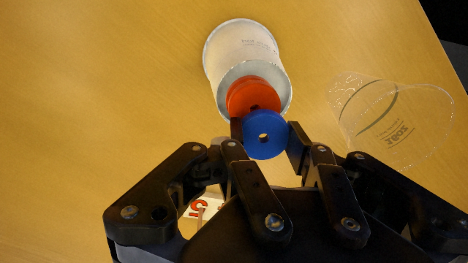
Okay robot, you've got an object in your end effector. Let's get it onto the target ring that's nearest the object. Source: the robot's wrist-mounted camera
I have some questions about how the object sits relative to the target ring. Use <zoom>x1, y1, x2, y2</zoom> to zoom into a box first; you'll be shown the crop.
<zoom>200, 40, 350, 190</zoom>
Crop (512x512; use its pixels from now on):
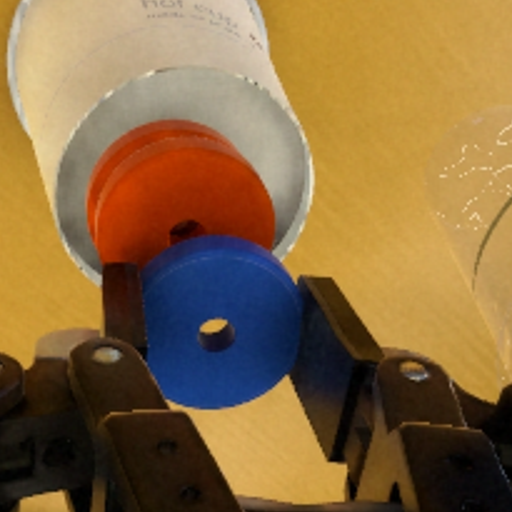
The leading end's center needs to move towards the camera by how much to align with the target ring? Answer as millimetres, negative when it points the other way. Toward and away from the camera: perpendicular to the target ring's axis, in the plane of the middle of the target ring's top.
17.5
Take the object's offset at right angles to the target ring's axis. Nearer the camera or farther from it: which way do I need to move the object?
Nearer the camera.
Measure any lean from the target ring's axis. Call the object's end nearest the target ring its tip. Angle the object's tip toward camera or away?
toward
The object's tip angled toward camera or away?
away
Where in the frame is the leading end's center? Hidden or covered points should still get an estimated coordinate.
[209, 314]
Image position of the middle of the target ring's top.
[187, 238]
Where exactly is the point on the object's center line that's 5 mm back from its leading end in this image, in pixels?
[213, 325]
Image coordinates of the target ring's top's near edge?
[161, 157]
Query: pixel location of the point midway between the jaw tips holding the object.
[210, 307]
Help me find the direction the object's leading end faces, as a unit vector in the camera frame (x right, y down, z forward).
[-0.03, -0.45, 0.89]
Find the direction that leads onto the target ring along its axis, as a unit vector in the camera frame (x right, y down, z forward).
[-0.07, -0.52, 0.85]
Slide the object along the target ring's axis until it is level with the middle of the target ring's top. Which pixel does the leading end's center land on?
[207, 306]
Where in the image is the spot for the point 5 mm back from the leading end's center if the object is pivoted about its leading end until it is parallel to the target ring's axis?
[213, 326]
